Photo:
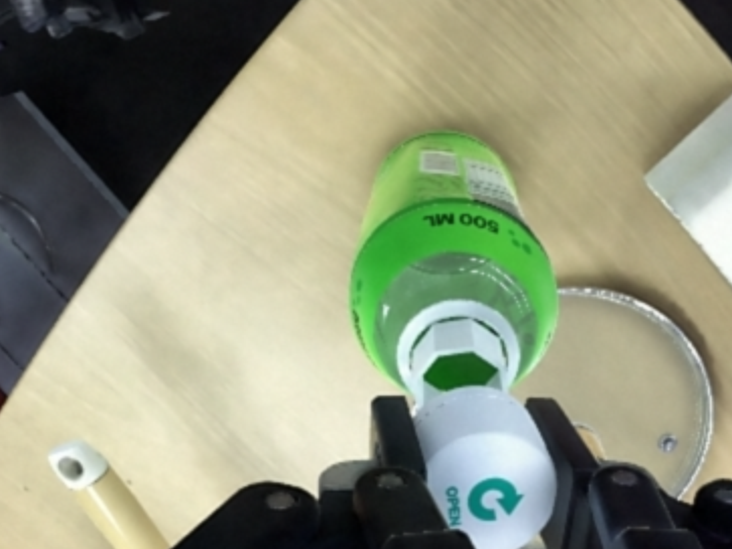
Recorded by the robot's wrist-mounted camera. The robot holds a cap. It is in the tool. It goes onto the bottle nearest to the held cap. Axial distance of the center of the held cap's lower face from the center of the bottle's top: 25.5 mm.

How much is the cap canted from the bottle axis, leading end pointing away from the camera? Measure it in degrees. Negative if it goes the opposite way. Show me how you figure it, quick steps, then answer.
If it were straight, the cap would be seen about 32° from end-on
It's seen about 31° from end-on
Its rear end leans 32 - 31 = 1° nearer to the camera, so its leading end points further from the camera
=> 1
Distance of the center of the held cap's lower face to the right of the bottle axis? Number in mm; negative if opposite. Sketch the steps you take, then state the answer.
Leading end at (469,448), bottle at (461,391)
Gap along the axis ≈ 25.5 mm
Pushed straight on, it lands at (464,392)
Its miss has a component of 3.2 px to the right
Scale that way ≈ 4.1 px/mm
Offset = 3.2 / 4.1 = 0.8 mm
=> 0.8
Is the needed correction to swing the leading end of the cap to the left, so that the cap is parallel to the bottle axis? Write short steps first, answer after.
Leading end at (469,448)
20 mm back along its center line: (486,498)
If it were straight, that would be at (472,502)
The difference has a component of 13.7 px to the right
At about 5.15 px/mm, that's 13.7 / 5.15 = 2.7 mm
Its rear end leans asin(2.7 / 20) = 8° that way, so its leading end points to the left
=> no
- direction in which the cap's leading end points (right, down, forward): [0.00, -0.50, 0.86]
